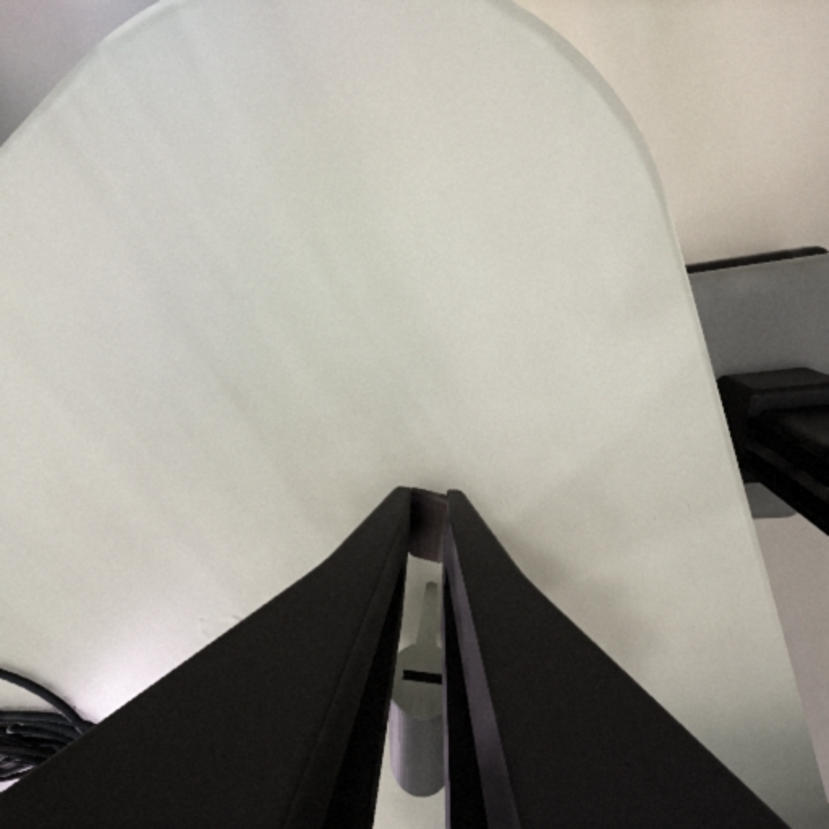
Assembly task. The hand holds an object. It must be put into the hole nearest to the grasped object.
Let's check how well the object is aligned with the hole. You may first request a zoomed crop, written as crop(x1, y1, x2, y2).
crop(260, 410, 550, 700)
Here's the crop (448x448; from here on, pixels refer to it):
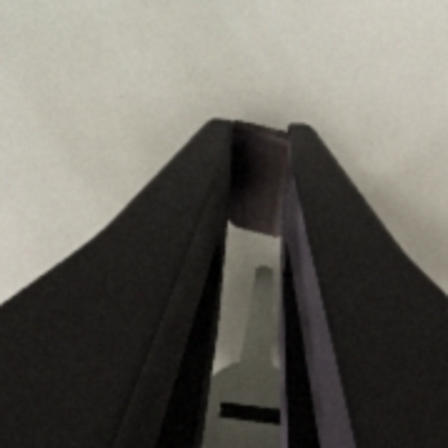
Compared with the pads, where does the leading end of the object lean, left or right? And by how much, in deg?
Right, 1 degree
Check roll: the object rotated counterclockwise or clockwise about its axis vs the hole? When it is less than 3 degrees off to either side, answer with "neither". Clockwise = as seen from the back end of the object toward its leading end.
Clockwise
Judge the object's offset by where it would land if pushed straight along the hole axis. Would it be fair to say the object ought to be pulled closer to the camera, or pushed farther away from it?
pulled
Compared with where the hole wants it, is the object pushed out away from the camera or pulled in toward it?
Pushed out
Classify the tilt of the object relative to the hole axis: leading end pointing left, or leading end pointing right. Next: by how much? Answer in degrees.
0 degrees
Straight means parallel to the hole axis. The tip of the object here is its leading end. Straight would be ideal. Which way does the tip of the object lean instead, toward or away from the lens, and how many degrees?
Away from the lens, 8°
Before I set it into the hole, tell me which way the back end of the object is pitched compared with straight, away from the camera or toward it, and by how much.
Toward the camera by 8°
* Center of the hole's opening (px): (251, 413)
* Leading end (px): (256, 228)
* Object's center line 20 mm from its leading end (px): (258, 129)
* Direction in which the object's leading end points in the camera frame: [0.00, 0.86, 0.52]
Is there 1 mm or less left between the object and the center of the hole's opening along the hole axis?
No
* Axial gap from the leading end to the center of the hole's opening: 28 mm
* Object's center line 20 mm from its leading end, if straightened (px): (258, 116)
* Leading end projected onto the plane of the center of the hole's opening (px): (253, 356)
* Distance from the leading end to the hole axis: 9 mm
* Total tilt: 8 degrees
